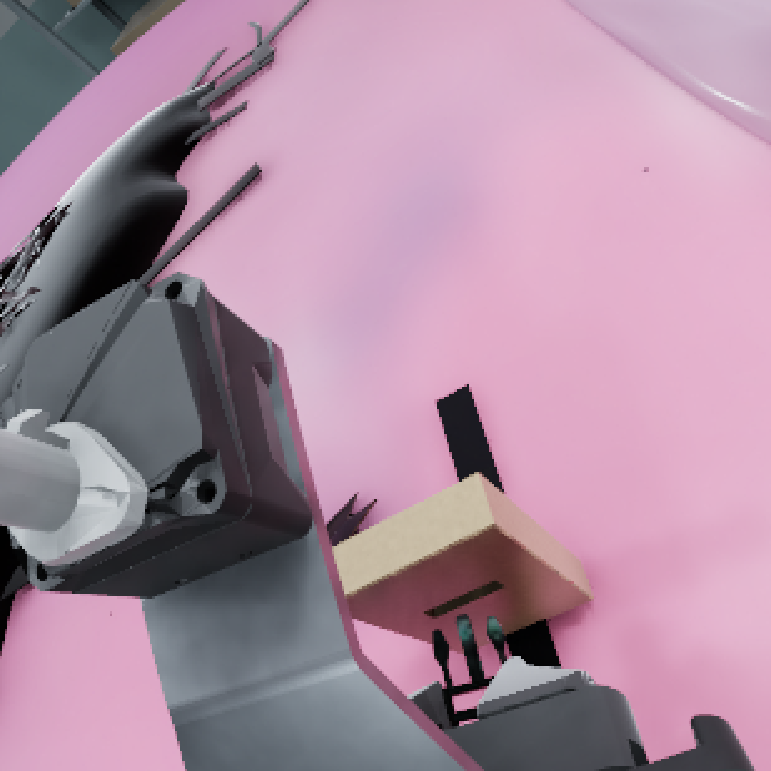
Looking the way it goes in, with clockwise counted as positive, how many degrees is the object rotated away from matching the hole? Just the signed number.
+24
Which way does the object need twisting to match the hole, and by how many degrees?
Counterclockwise, 24°
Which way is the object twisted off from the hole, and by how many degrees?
Clockwise, 24°
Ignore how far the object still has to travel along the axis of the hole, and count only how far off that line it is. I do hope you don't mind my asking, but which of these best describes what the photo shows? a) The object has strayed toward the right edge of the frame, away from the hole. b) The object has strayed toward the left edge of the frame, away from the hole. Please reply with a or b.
b
